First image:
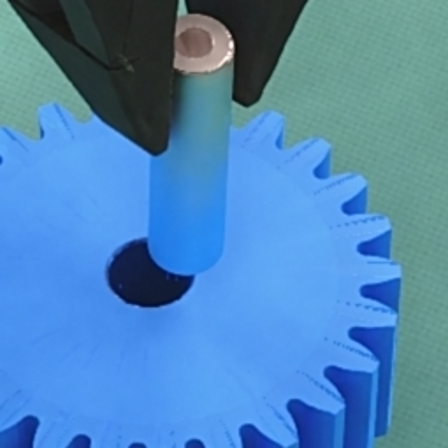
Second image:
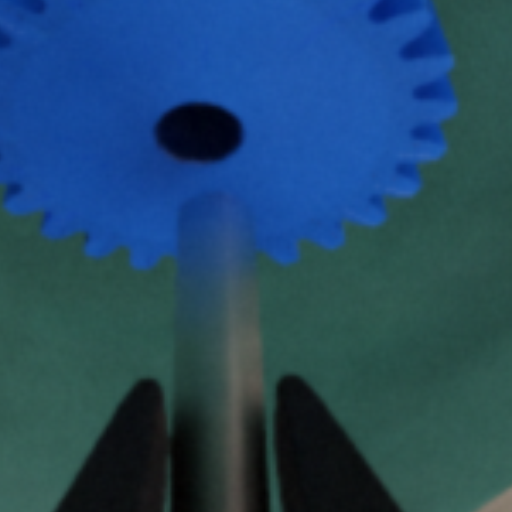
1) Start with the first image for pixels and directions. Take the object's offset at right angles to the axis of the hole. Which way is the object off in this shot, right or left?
It's off to the right.

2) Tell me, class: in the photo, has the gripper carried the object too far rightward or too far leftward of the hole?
It has carried it too far rightward.

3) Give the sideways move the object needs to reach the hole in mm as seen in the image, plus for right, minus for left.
-5.7 mm

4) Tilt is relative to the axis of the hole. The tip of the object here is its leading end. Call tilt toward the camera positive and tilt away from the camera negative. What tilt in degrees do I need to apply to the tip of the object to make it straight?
+2.7°

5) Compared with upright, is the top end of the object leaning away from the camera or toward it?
toward

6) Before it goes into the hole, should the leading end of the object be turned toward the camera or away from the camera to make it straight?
toward

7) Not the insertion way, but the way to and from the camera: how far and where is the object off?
3.5 mm too close to the camera

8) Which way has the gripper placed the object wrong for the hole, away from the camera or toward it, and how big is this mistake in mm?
Toward the camera, 3.5 mm.
